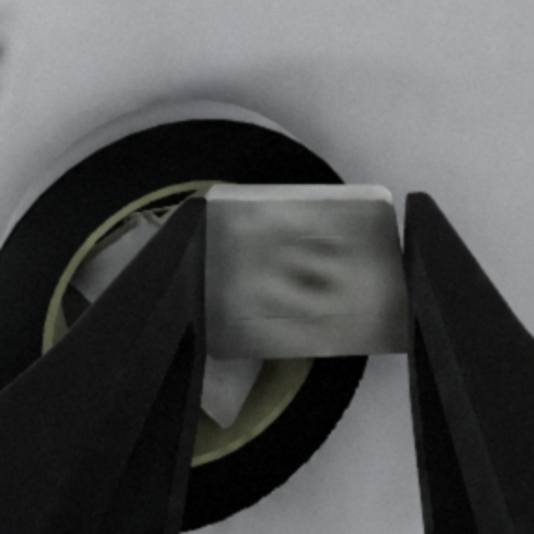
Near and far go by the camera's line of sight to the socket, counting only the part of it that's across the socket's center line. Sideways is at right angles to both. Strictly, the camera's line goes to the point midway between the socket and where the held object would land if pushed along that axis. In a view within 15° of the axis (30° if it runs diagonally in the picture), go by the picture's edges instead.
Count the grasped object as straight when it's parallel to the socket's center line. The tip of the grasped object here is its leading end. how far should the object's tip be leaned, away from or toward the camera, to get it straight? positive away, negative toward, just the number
-9°
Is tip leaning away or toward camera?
away
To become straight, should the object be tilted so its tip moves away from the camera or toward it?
It should be tilted so its tip moves toward the camera.
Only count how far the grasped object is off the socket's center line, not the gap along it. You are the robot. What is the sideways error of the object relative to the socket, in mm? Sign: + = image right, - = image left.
+17.9 mm
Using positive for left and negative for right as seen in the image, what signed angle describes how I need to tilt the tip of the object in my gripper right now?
15°
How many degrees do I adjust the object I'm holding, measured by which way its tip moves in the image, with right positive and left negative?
-15°
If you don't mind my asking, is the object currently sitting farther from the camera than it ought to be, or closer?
closer
